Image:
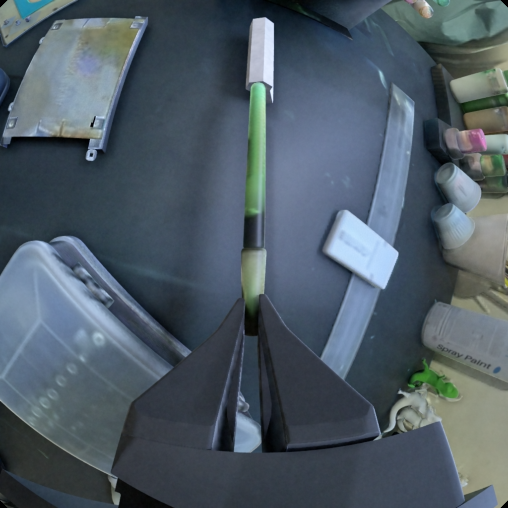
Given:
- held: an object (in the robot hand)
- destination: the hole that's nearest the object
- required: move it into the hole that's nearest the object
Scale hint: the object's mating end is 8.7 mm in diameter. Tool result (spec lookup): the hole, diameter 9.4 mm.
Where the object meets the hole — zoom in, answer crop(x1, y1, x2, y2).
crop(210, 40, 310, 140)
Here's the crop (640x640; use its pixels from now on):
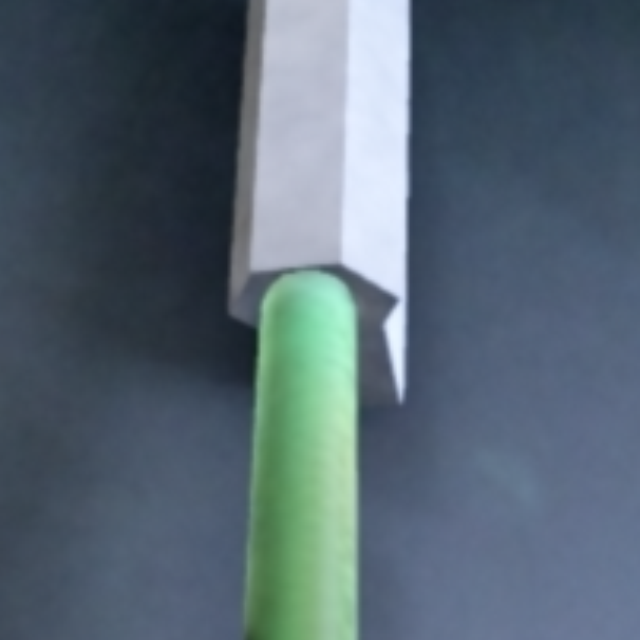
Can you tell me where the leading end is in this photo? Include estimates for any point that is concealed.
[309, 289]
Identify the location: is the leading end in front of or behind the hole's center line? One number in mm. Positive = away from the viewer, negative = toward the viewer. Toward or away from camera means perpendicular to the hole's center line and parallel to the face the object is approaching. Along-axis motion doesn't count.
-8.3
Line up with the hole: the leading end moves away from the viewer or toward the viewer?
away
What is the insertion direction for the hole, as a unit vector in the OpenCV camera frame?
[0.04, -0.99, -0.11]
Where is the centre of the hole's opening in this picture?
[315, 306]
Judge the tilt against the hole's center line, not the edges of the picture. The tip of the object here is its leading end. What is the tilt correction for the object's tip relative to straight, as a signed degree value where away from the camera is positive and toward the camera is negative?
-7°
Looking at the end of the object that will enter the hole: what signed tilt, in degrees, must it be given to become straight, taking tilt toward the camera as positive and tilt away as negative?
7°
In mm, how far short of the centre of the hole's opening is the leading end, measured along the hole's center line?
3.5 mm
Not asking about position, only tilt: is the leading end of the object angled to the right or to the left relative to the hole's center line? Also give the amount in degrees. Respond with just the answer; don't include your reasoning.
left, 1°
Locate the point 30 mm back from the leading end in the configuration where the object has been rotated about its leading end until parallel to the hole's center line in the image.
[297, 589]
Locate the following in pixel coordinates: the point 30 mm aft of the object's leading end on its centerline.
[301, 569]
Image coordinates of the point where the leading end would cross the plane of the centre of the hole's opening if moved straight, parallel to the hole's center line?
[310, 258]
